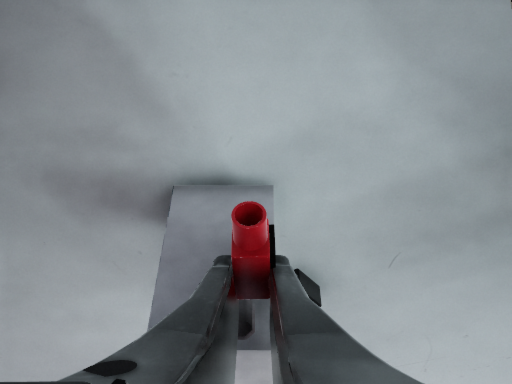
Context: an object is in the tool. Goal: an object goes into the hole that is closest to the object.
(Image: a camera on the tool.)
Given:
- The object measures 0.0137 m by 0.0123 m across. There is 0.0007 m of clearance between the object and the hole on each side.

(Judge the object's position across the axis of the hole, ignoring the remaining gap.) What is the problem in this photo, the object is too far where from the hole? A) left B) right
B
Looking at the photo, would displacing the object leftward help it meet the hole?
Yes
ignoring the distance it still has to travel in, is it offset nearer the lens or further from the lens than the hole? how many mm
further from the lens, 1.5 mm
